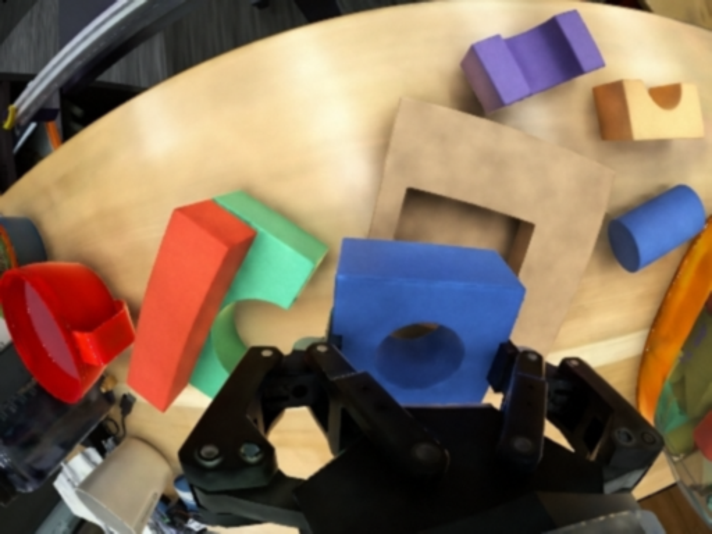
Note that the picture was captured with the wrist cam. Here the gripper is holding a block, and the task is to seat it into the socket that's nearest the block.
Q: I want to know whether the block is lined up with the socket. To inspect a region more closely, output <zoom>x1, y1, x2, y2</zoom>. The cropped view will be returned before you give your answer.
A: <zoom>250, 70, 640, 460</zoom>
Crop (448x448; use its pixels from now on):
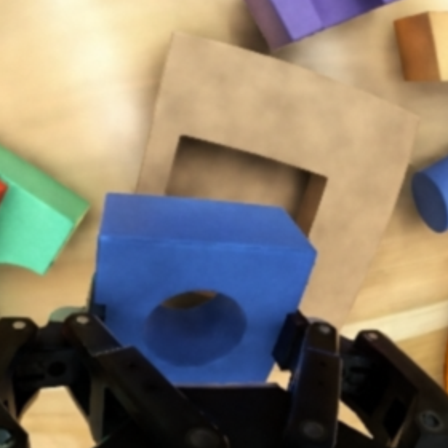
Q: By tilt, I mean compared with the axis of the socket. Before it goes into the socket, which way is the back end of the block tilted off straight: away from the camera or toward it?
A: The back end is tilted 10° away from the camera.
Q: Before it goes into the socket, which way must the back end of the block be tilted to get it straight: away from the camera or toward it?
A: The back end must be tilted 10° toward the camera.
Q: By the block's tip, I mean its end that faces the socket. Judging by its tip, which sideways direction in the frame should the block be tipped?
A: Right
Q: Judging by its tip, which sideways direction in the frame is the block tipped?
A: Left
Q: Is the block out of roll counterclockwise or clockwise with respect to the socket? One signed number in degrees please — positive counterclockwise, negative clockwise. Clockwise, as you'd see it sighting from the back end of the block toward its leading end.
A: 8
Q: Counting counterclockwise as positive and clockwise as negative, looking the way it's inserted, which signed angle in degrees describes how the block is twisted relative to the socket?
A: 8°
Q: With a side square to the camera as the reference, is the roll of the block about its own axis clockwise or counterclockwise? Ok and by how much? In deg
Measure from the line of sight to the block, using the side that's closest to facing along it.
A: Clockwise, 18°
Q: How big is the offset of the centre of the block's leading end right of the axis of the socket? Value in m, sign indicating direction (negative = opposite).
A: -0.0281
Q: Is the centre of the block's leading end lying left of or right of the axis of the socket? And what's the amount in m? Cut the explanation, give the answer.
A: Left, 0.0281 m
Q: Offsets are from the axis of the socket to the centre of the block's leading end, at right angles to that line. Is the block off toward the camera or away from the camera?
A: away from the camera
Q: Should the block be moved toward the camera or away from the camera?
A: toward the camera
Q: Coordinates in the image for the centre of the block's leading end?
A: x=184, y=275
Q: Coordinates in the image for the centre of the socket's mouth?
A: x=235, y=230
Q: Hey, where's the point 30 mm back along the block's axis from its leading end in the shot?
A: x=193, y=319
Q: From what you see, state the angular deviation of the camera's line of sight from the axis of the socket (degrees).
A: 21°
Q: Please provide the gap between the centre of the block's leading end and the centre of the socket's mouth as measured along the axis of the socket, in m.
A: 0.0225 m
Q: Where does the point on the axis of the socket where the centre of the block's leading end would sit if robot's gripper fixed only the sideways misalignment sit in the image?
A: x=242, y=246
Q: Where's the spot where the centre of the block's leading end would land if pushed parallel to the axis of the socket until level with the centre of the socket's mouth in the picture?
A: x=183, y=256
